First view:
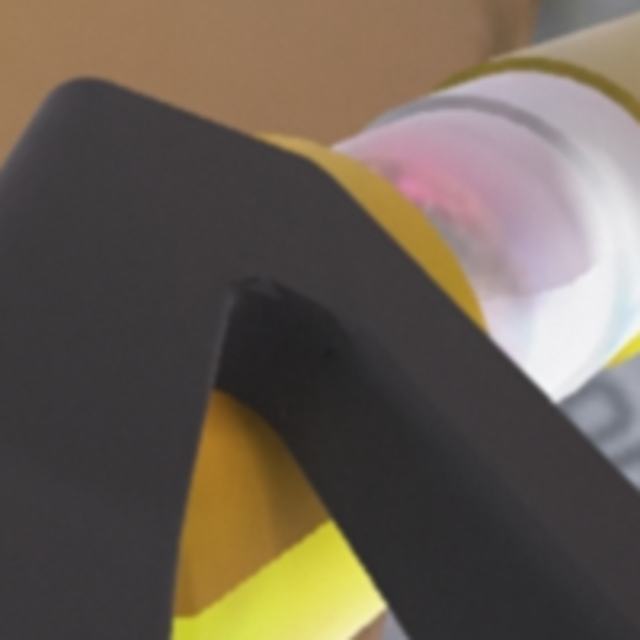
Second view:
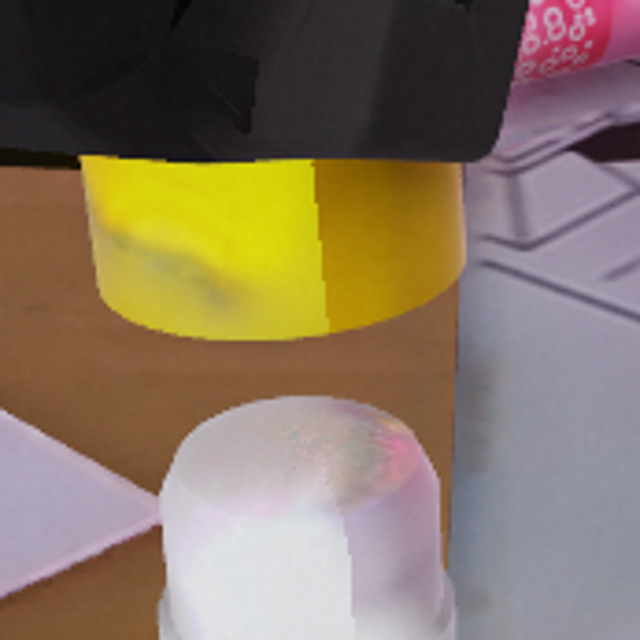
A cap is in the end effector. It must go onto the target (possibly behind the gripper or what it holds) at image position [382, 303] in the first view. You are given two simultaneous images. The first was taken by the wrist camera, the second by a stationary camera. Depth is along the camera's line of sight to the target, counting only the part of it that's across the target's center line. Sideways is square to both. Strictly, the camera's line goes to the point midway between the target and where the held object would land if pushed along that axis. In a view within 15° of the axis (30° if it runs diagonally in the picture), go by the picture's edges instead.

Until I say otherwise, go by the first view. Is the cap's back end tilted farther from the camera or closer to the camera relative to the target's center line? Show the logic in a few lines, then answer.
If it were straight, the cap would be seen about 31° from end-on
It's seen about 35° from end-on
Its back end leans 35 - 31 = 4° farther from the camera, so its leading end points closer to the camera
Answer: Farther
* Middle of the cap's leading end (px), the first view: (281, 365)
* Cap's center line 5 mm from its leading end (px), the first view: (232, 391)
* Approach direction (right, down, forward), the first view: [0.54, -0.05, 0.84]
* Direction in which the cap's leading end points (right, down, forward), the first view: [0.59, -0.07, 0.80]
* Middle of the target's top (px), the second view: (296, 437)
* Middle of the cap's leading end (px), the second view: (284, 265)
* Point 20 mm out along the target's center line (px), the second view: (281, 187)
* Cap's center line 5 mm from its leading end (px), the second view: (277, 199)
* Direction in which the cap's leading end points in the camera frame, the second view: [0.02, 0.89, 0.46]
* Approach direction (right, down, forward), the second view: [-0.03, 0.86, 0.50]
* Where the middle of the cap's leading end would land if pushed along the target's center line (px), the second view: (294, 437)
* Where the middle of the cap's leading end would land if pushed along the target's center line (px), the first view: (383, 306)
